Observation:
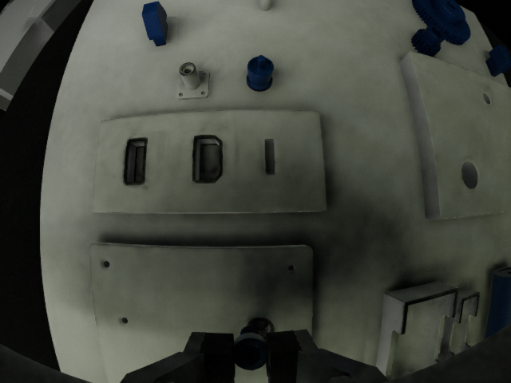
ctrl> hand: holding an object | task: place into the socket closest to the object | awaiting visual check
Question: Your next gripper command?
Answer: Tilt the object's tail end 10° farther from the camera, pivoting on its leading end. Shift the object 5.1 mm right and 0.6 mm farther from the camera. Then guide it straight in.
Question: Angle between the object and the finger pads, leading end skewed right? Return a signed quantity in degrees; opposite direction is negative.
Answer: 0
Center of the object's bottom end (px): (249, 334)
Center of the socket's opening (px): (260, 329)
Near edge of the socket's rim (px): (259, 320)
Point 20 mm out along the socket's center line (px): (262, 349)
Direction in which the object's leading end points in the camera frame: [-0.04, 0.29, 0.96]
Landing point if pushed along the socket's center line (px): (249, 329)
